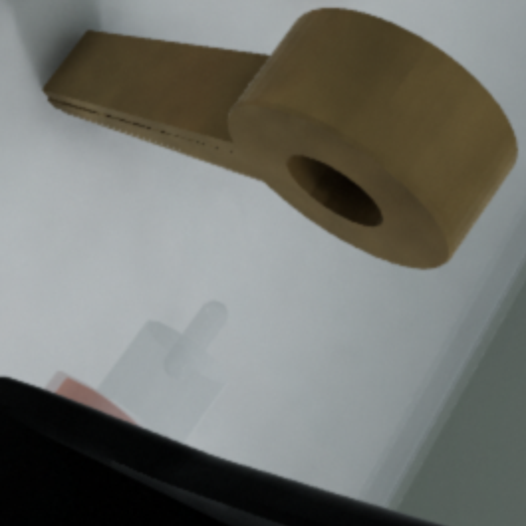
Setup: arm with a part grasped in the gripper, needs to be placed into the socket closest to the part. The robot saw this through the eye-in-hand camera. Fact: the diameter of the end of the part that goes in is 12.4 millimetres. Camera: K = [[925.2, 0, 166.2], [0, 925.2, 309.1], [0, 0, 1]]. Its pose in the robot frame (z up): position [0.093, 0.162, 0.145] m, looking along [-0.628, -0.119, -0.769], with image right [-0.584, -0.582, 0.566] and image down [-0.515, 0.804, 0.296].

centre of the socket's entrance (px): (333, 191)
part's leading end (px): (222, 303)
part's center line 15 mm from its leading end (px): (151, 399)
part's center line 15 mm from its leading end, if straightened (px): (151, 401)
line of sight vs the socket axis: 71°
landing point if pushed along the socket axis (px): (318, 169)

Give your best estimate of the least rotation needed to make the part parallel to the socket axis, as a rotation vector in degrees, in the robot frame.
[-6, 0, 6]

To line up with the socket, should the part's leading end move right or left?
right

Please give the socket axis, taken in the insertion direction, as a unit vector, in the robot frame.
[0.00, -1.00, 0.00]

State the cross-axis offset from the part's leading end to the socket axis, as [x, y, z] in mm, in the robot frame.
[-4.9, 0.0, -0.4]
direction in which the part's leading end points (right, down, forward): [0.58, -0.77, 0.26]

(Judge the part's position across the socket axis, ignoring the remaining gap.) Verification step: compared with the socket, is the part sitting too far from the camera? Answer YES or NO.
NO

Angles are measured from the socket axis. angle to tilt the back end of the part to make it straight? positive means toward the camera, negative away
-8°

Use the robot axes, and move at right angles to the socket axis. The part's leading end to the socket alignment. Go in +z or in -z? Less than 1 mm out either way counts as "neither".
neither
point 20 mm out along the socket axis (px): (246, 314)

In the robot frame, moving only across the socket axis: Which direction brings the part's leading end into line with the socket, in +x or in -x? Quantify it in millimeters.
-x, 4.9 mm
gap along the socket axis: 21.3 mm
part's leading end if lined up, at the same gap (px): (240, 322)
